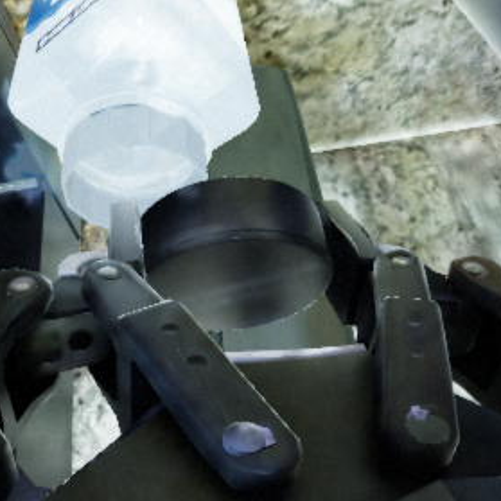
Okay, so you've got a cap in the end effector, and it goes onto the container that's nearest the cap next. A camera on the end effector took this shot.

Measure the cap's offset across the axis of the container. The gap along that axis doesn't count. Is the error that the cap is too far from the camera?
No
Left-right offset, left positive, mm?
-28.0 mm
